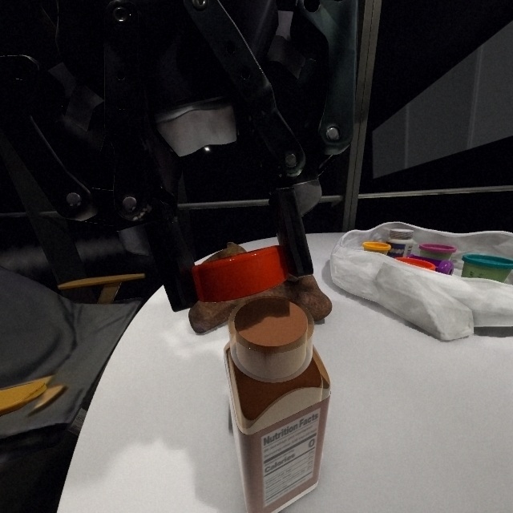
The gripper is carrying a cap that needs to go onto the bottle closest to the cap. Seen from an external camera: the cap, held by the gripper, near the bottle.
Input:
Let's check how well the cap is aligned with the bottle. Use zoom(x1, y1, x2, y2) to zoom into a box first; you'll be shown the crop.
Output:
zoom(140, 170, 360, 390)
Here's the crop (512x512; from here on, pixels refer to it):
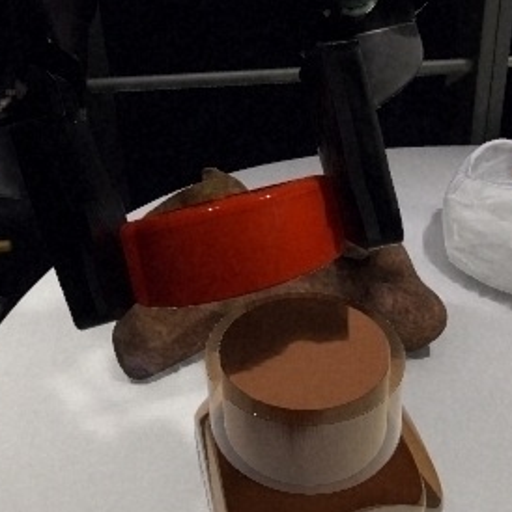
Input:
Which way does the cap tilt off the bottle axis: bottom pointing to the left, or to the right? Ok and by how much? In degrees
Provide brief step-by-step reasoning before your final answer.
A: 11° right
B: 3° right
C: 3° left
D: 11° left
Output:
Bottom at (242, 266)
10 mm back along its center line: (231, 221)
If it were straight, that would be at (239, 222)
The difference has a component of 9.1 px to the left
At about 4.82 px/mm, that's 9.1 / 4.82 = 1.9 mm
Its back end leans asin(1.9 / 10) = 11° that way, so its bottom points to the right
Answer: A
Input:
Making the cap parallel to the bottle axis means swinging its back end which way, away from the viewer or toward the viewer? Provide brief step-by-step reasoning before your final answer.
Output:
If it were straight, the cap would be seen about 63° from end-on
It's seen about 78° from end-on
Its back end leans 78 - 63 = 15° away from the viewer, so its bottom points toward the viewer
Answer: Toward
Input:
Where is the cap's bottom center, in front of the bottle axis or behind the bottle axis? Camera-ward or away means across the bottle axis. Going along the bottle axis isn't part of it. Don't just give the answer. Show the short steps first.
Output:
Bottom at (242, 266), bottle at (302, 341)
Gap along the axis ≈ 11.6 mm
Pushed straight on, it lands at (246, 313)
Its miss has a component of 30.7 px away from the viewer
Scale that way ≈ 2.93 px/mm
Offset = 30.7 / 2.93 = 10.5 mm
Answer: Behind
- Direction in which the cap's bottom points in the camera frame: [0.24, 0.97, 0.06]
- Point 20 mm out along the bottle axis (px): (299, 248)
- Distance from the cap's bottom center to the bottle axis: 15.4 mm
